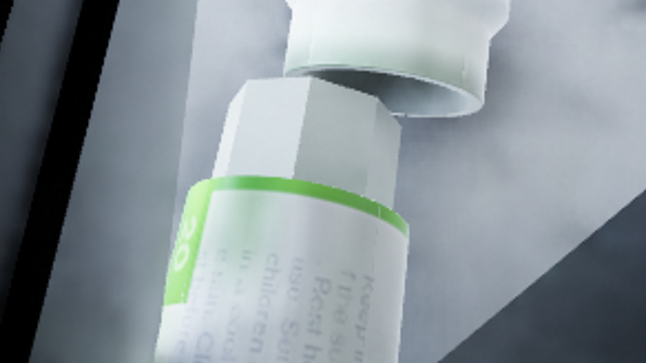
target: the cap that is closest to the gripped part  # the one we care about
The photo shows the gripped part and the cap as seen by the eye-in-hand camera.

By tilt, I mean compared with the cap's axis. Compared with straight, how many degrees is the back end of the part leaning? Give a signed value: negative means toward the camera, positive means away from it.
-13°

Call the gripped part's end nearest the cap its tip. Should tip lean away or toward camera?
toward

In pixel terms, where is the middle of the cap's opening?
(381, 93)

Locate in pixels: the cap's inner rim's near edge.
(388, 73)

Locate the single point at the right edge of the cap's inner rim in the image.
(470, 107)

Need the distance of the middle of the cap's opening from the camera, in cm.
11.3 cm

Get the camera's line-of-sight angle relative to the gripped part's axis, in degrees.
67

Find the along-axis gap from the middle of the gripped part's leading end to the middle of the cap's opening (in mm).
5.0

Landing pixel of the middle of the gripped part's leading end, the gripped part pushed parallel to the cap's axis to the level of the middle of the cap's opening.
(320, 79)

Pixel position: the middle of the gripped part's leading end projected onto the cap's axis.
(377, 128)

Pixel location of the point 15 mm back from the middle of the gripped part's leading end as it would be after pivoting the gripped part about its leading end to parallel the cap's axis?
(296, 227)

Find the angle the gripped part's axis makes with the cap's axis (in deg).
13
